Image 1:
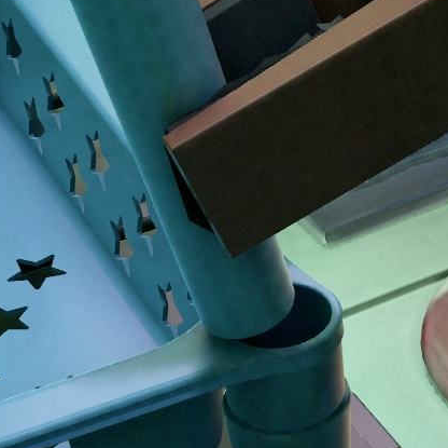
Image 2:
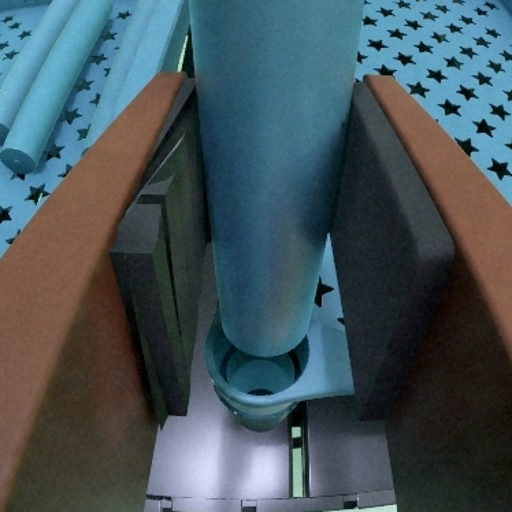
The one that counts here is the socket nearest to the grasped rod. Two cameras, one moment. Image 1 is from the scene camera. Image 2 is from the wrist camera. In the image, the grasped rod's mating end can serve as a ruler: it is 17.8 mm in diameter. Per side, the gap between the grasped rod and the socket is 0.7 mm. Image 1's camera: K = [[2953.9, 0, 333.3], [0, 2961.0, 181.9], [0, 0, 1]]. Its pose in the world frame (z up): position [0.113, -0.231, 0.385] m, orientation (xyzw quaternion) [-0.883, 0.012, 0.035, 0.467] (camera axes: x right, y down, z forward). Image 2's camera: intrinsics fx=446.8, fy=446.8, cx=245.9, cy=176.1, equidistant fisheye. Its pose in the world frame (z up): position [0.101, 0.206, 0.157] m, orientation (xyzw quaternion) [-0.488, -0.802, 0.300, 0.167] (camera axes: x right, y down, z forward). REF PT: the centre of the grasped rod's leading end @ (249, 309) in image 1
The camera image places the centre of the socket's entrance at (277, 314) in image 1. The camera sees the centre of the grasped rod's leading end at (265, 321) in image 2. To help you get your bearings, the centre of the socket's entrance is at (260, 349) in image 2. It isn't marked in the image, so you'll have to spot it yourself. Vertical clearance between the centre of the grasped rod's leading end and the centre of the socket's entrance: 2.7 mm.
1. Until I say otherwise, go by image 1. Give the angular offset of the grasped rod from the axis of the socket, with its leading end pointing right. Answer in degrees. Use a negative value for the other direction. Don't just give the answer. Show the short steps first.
Leading end at (249, 309)
50 mm back along its center line: (168, 91)
If it were straight, that would be at (222, 71)
The difference has a component of 55.5 px left
At about 5.93 px/mm, that's 55.5 / 5.93 = 9.4 mm
Its top leans asin(9.4 / 50) = 11° that way, so its leading end points right
Answer: +11
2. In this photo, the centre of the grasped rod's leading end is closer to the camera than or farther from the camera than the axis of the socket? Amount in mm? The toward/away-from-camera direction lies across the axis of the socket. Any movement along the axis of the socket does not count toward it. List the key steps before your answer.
Image 1: leading end at (249, 309), socket at (277, 314)
Image 2: leading end at (265, 321), socket at (260, 349)
Let g be the gap along the axis, d the offset away from image 1's camera, and s the offset to the right in image 1
s ≈ -5.0 mm
In image 1 it looks 1.5 mm out along the axis: 0.8 g + 0.6 d = 1.5
In image 2 it looks 0.8 mm across the axis (right is positive): 0.93 d - 0.36 s = 0.8
Solving: g = 2.7 mm, d = -1.1 mm
Answer: 1.1 mm closer
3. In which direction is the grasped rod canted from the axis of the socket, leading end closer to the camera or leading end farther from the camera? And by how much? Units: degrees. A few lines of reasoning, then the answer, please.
If it were straight, the grasped rod would be seen about 54° from end-on
It's seen about 51° from end-on
Its top leans 54 - 51 = 3° closer to the camera, so its leading end points farther from the camera
Answer: 3° farther
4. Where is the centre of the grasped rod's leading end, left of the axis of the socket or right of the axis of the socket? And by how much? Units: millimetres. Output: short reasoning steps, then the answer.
Leading end at (249, 309), socket at (277, 314)
Gap along the axis ≈ 2.7 mm
Pushed straight in, it lands at (250, 321)
Its miss has a component of 28.0 px left
Scale that way ≈ 5.58 px/mm
Offset = 28.0 / 5.58 = 5.0 mm
Answer: 5.0 mm left
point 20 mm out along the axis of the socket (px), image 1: (268, 223)
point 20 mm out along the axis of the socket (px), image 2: (261, 311)
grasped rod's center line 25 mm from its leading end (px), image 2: (268, 237)
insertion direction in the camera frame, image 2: [0.02, 0.64, 0.76]
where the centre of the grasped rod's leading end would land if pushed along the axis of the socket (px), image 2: (265, 326)
